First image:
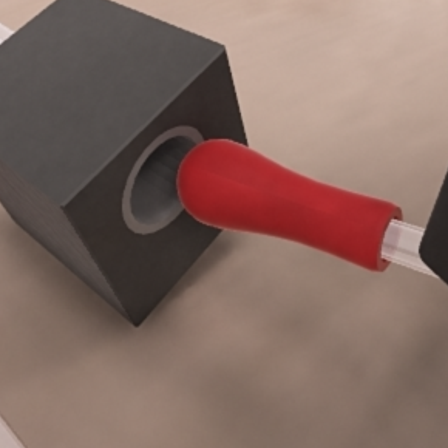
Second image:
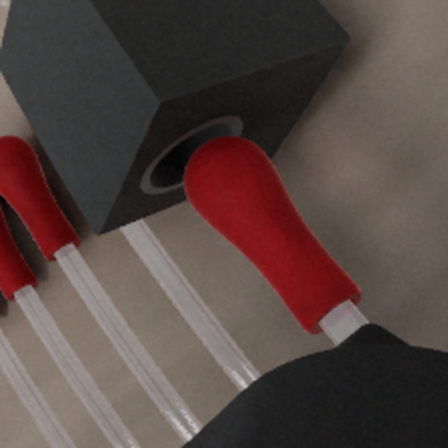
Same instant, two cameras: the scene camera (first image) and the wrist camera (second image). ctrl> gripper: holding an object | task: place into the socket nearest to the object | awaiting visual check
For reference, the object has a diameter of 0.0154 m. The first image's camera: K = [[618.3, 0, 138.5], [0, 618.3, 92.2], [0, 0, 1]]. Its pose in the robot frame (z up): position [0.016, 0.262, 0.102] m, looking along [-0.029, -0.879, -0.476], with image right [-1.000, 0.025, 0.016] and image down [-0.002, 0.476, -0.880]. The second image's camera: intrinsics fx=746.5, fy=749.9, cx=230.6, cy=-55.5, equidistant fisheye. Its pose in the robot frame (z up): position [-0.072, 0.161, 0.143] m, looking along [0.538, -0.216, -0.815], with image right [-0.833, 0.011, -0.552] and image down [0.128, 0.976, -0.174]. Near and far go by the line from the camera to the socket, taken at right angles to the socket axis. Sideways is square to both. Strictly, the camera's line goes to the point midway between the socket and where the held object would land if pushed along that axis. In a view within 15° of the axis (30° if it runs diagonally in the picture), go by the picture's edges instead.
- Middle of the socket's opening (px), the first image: (166, 180)
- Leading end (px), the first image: (185, 171)
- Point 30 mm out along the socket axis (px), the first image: (306, 267)
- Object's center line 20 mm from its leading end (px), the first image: (282, 203)
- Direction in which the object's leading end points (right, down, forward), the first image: [-0.76, -0.19, 0.63]
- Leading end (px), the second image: (205, 150)
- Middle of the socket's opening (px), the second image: (192, 156)
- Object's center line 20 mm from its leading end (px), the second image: (270, 233)
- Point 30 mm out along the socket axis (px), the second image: (292, 290)
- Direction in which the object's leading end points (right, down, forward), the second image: [-0.54, -0.52, 0.66]
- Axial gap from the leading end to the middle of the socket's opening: 1.4 mm
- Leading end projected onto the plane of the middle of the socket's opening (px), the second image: (201, 143)
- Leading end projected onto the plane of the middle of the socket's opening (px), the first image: (179, 167)
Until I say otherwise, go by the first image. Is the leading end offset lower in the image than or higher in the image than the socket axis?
Higher
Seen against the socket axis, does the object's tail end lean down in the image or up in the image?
Up
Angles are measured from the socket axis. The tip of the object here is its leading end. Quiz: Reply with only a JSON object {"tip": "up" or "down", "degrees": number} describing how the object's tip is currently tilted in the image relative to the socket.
{"tip": "down", "degrees": 10.2}
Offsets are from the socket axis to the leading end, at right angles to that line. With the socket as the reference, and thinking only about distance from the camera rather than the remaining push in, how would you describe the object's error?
Further from the camera than the target
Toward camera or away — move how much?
1.7 mm toward the camera.
